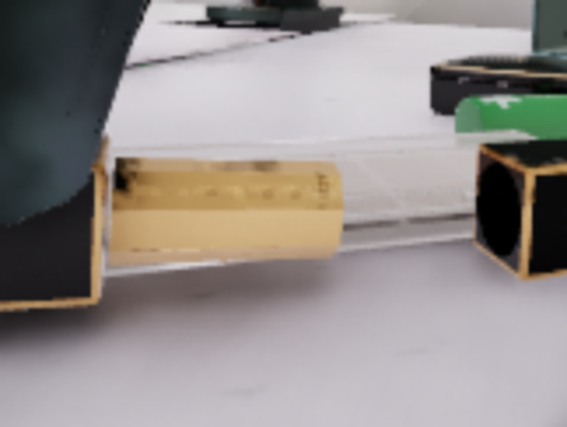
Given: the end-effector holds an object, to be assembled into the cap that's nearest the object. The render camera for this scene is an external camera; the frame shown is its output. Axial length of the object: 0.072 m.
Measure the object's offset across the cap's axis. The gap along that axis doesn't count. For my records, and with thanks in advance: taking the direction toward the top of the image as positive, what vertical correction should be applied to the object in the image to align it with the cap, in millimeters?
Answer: -3.1 mm

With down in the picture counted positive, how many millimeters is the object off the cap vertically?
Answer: -3.1 mm

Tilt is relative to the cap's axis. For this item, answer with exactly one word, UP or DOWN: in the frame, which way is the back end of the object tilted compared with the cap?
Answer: UP

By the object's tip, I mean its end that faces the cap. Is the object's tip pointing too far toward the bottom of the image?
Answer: Yes

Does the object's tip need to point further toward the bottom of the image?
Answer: No

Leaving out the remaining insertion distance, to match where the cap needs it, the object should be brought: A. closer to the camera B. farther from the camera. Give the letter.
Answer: A

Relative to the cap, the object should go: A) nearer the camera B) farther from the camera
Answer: A
